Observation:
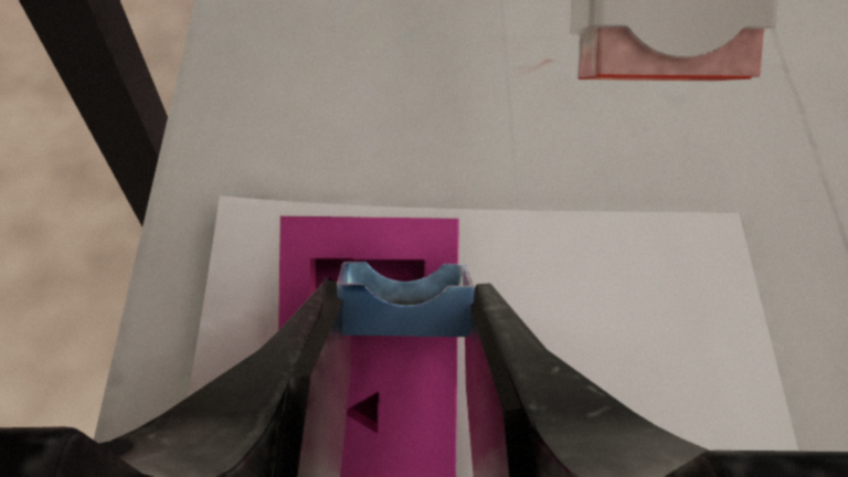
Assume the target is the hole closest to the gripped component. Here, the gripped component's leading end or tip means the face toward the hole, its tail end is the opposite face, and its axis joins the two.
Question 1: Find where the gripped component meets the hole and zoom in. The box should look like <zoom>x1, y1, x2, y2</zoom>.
<zoom>240, 60, 610, 430</zoom>
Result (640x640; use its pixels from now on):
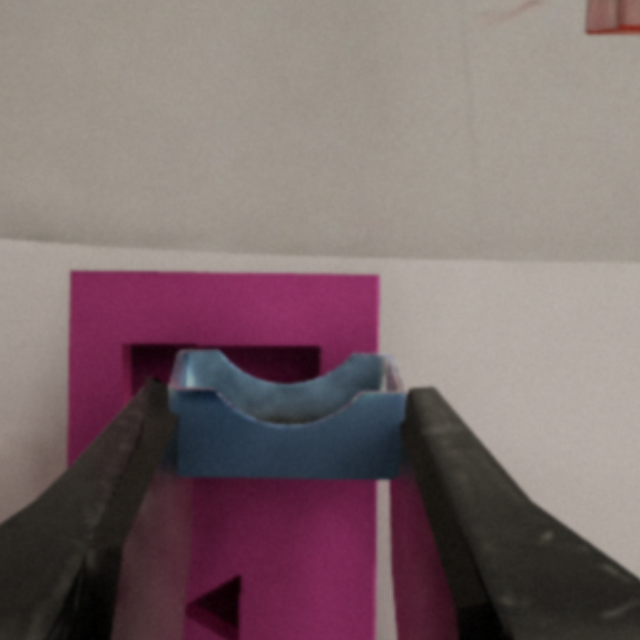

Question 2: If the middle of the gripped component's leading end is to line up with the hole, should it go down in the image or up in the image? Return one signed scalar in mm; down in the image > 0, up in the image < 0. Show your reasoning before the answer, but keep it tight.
Leading end at (284, 391), hole at (221, 387)
Gap along the axis ≈ 18.1 mm
Pushed straight in, it lands at (284, 385)
Its miss has a component of 1.8 px up in the image
Scale that way ≈ 8.16 px/mm
Offset = 1.8 / 8.16 = 0.2 mm
=> 0.2

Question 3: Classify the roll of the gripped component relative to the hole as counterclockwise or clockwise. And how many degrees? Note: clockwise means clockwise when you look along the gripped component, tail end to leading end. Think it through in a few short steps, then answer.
Across its leading end, its midline runs from (177, 389) to (391, 393)
Matched to the hole, that would run from (177, 390) to (391, 392)
So it's rolled about 1° clockwise
=> clockwise, 1°

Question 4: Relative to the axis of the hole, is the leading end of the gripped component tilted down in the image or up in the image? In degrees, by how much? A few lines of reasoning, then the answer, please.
Leading end at (284, 391)
10 mm back along its center line: (286, 419)
If it were straight, that would be at (284, 396)
The difference has a component of 23.4 px down in the image
At about 9.8 px/mm, that's 23.4 / 9.8 = 2.4 mm
Its tail end leans asin(2.4 / 10) = 14° that way, so its leading end points up in the image
=> up, 14°

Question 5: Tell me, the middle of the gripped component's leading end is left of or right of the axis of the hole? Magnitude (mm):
right, 7.7 mm

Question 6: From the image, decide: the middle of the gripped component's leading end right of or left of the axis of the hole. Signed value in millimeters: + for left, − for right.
-7.7

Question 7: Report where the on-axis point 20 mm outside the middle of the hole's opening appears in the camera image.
(213, 394)

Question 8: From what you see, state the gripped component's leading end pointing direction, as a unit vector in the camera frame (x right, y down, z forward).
[-0.04, -0.22, 0.97]

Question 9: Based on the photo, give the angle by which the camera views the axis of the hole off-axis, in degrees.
4°
